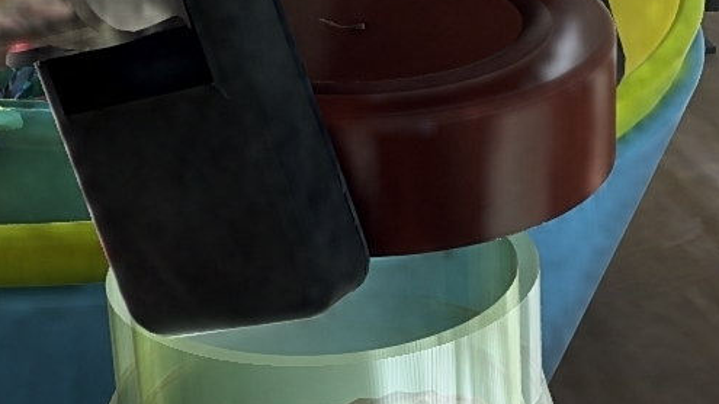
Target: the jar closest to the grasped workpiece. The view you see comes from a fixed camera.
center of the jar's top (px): [323, 267]
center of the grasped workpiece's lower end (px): [367, 154]
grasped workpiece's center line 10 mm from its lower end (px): [362, 50]
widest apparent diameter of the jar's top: 435 px
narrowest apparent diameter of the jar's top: 181 px
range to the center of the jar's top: 23.7 cm
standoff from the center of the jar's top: 0.67 cm
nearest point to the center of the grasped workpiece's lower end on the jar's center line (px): [319, 197]
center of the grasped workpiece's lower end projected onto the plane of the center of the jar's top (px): [371, 222]
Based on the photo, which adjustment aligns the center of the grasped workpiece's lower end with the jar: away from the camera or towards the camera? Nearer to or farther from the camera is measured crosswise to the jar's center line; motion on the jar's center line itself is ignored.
towards
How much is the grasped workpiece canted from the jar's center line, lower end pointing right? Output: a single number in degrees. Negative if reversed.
0
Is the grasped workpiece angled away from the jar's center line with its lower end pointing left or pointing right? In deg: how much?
0 degrees
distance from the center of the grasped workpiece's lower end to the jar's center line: 1.04 cm
